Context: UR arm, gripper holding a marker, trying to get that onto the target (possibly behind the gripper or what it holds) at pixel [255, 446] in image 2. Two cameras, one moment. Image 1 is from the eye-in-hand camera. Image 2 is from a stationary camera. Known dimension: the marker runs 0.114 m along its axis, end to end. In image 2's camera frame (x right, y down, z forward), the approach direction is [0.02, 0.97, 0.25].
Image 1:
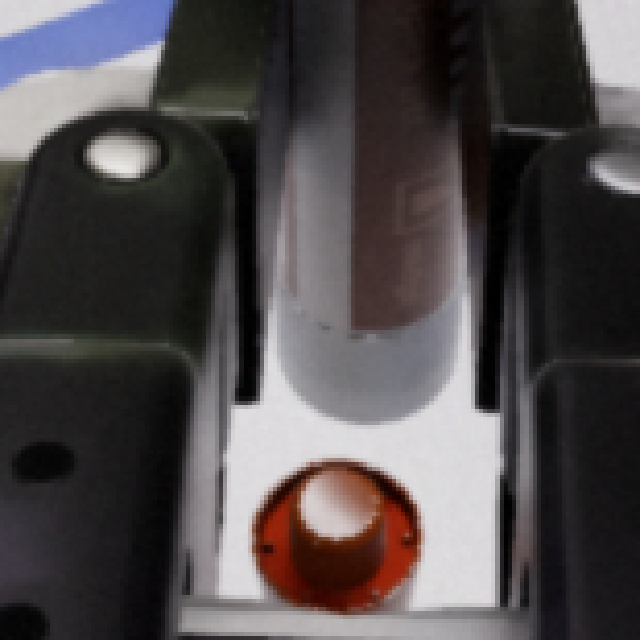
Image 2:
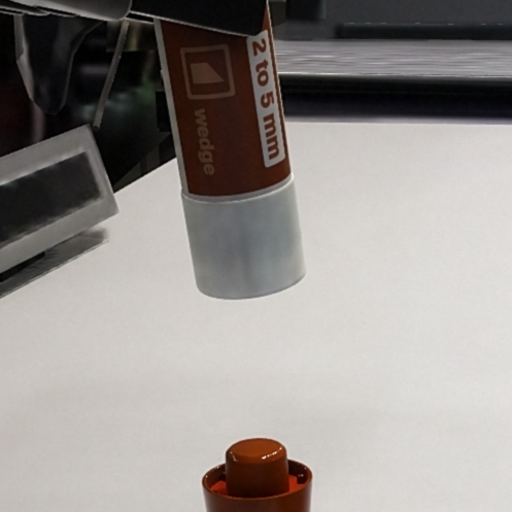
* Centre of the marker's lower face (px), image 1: [367, 340]

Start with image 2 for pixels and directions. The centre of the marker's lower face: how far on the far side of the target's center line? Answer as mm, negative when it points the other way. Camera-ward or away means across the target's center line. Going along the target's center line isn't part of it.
-3.7

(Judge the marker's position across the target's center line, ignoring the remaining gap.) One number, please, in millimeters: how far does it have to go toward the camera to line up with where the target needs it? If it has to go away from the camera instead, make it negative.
-3.7 mm

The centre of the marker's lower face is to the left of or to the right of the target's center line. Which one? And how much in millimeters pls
0.6 mm right
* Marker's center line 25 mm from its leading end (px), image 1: [371, 199]
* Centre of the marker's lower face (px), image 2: [251, 278]
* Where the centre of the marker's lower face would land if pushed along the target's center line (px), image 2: [259, 454]
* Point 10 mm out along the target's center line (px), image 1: [336, 448]

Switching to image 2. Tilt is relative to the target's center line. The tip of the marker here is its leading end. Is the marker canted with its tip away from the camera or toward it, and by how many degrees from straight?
Tip away from the camera, 6°

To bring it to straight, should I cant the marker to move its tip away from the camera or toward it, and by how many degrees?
Tip toward the camera, 6°
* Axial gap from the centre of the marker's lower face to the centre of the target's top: 30.7 mm
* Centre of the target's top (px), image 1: [336, 504]
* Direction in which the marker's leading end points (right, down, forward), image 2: [0.11, 0.93, 0.36]
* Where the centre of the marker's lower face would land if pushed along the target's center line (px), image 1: [365, 522]
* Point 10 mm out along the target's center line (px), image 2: [253, 391]
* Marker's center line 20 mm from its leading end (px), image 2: [233, 161]

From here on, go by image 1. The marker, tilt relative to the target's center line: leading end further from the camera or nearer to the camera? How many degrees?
9° further

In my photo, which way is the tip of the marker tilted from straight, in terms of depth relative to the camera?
Away from the camera
